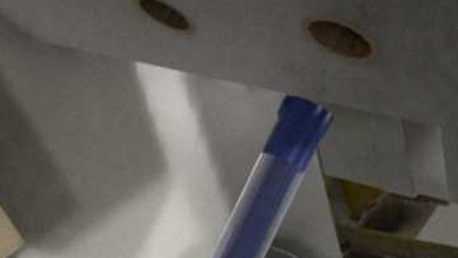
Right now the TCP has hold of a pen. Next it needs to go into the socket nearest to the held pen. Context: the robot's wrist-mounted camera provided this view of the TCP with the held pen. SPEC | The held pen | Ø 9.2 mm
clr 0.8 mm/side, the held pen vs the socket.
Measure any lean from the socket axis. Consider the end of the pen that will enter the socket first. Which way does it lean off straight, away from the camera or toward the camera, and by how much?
Toward the camera, 4.4°
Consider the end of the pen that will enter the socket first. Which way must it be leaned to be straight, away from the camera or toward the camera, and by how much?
Away from the camera, 4.4°
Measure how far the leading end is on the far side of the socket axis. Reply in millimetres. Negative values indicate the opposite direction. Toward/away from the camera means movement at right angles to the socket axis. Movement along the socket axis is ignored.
5
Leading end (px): [309, 107]
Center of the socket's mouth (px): [339, 39]
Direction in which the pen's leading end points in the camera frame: [0.43, -0.90, -0.01]
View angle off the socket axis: 67.1 degrees
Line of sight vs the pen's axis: 77.1 degrees
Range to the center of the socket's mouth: 11.7 cm
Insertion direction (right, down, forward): [0.43, -0.90, 0.07]
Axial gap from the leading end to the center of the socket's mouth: 10 mm
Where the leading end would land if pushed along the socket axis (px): [336, 51]
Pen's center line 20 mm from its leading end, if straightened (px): [256, 218]
